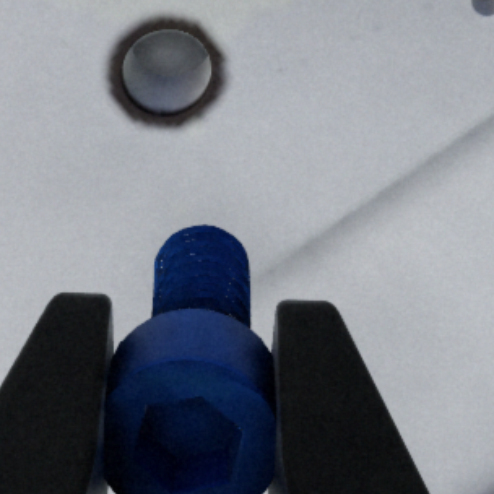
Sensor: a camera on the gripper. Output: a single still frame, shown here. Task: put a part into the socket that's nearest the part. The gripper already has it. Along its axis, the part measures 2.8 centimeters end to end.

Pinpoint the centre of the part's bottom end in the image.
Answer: [202, 266]
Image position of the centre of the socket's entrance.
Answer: [166, 73]
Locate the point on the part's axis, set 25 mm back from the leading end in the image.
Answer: [191, 421]
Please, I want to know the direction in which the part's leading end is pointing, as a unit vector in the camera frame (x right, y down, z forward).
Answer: [0.03, -0.29, 0.96]
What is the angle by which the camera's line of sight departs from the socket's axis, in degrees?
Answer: 23°
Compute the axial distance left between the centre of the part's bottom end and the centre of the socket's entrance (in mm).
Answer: 33.4 mm
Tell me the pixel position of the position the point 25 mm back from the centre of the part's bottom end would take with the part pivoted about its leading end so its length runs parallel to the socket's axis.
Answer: [188, 451]
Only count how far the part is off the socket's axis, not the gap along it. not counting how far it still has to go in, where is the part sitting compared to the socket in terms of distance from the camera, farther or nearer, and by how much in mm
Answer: farther, 2.4 mm
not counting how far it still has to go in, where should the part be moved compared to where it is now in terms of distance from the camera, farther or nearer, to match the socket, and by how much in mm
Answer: nearer, 2.4 mm
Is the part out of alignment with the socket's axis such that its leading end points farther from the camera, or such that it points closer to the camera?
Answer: farther
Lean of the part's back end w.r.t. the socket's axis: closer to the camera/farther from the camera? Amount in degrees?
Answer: closer, 5°
